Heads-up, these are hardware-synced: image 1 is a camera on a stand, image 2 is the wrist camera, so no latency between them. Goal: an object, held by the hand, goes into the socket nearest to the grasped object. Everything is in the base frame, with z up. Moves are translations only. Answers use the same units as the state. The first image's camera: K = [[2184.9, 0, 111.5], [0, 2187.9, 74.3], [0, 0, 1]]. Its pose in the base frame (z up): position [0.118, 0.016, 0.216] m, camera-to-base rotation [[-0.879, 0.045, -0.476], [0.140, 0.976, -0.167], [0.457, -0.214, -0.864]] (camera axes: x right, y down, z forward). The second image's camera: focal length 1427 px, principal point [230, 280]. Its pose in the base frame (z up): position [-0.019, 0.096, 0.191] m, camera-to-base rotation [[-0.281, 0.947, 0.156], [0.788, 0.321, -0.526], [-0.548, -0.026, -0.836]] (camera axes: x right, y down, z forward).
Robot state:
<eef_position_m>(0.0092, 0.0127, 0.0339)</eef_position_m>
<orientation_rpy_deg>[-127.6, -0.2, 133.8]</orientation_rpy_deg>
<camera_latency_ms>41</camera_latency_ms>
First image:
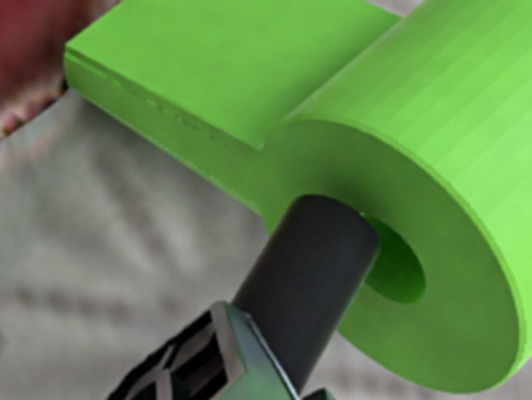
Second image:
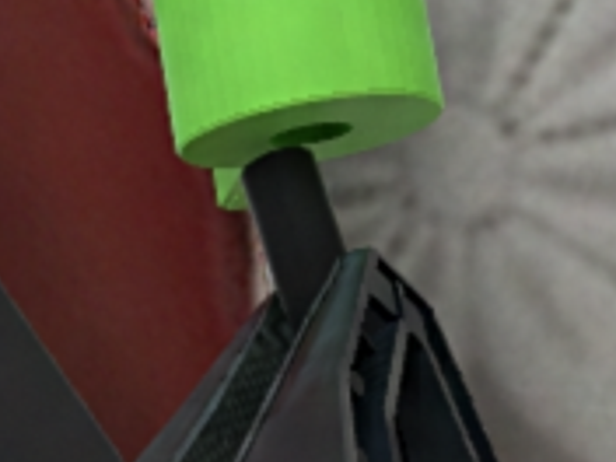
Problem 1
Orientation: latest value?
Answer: [-127.6, -0.2, 133.8]
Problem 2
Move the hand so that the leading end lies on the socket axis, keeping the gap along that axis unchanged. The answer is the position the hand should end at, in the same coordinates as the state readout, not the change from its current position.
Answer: (0.0063, 0.0176, 0.0339)
